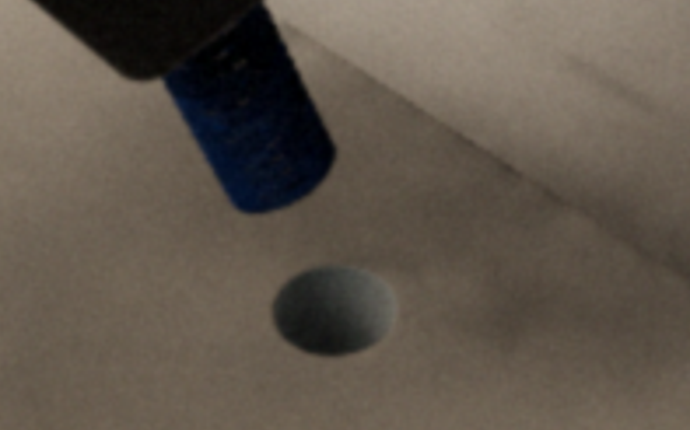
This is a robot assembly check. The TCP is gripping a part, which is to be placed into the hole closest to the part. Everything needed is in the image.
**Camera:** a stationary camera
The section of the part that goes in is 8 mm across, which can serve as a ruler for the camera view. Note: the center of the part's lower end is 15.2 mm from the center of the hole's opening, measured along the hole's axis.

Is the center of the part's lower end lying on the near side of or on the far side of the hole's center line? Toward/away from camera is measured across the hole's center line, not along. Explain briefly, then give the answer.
Lower end at (282, 173), hole at (335, 308)
Gap along the axis ≈ 15.2 mm
Pushed straight in, it lands at (277, 318)
Its miss has a component of 9.6 px to the near side
Scale that way ≈ 9.79 px/mm
Offset = 9.6 / 9.79 = 1.0 mm
Answer: Near side
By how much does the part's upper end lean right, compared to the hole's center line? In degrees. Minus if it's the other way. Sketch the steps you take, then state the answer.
Lower end at (282, 173)
10 mm back along its center line: (225, 65)
If it were straight, that would be at (286, 63)
The difference has a component of 61.2 px left
At about 15.66 px/mm, that's 61.2 / 15.66 = 3.9 mm
Its upper end leans asin(3.9 / 10) = 23° that way, so its lower end points right
Answer: -23
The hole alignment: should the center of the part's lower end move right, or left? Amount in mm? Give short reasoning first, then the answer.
Lower end at (282, 173), hole at (335, 308)
Gap along the axis ≈ 15.2 mm
Pushed straight in, it lands at (277, 318)
Its miss has a component of 57.8 px left
Scale that way ≈ 13.39 px/mm
Offset = 57.8 / 13.39 = 4.3 mm
Answer: 4.3 mm right
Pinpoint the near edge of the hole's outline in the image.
(334, 354)
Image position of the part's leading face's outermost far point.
(287, 137)
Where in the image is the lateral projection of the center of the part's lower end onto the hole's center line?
(345, 165)
